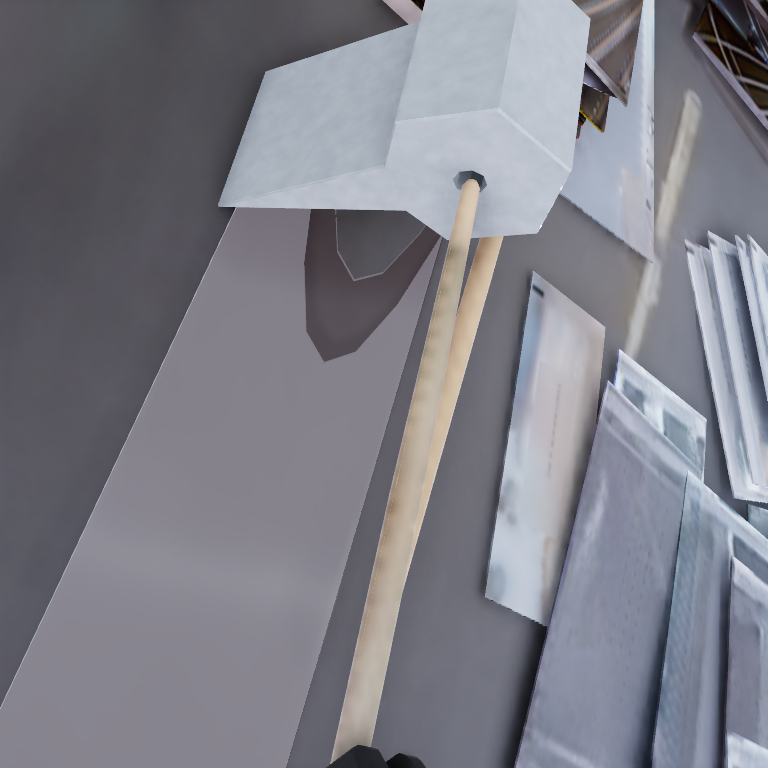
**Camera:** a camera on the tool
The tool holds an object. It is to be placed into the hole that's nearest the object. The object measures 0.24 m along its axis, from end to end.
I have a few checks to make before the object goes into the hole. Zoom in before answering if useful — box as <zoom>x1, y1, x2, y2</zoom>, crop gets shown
<zoom>390, 120, 580, 310</zoom>
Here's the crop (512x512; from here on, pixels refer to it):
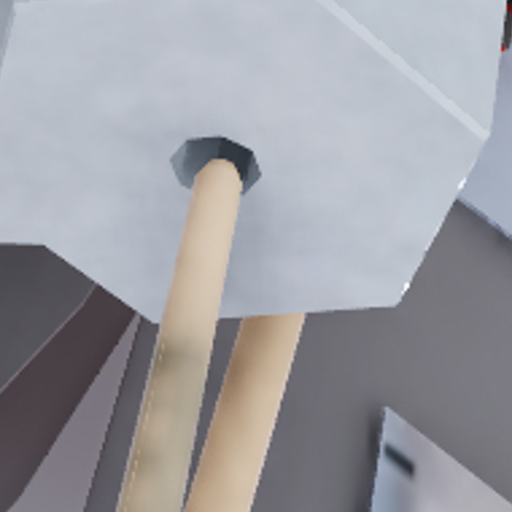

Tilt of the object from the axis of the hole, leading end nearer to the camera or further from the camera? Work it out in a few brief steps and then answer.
Leading end at (221, 167)
20 mm back along its center line: (166, 426)
If it were straight, that would be at (176, 406)
The difference has a component of 24.2 px further from the camera
At about 9.14 px/mm, that's 24.2 / 9.14 = 2.6 mm
Its rear end leans asin(2.6 / 20) = 7° that way, so its leading end points nearer to the camera
=> nearer

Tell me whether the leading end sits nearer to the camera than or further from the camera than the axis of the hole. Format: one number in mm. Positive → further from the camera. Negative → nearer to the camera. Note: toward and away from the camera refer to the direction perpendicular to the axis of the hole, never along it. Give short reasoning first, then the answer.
Leading end at (221, 167), hole at (215, 167)
Gap along the axis ≈ 2.0 mm
Pushed straight in, it lands at (225, 145)
Its miss has a component of 23.9 px nearer to the camera
Scale that way ≈ 9.99 px/mm
Offset = 23.9 / 9.99 = 2.4 mm
=> -2.4

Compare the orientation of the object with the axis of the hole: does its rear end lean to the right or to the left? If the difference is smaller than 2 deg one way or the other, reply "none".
none

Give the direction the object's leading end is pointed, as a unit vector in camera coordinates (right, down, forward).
[0.21, -0.91, 0.35]

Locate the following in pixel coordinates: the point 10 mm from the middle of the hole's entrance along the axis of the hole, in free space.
(193, 281)
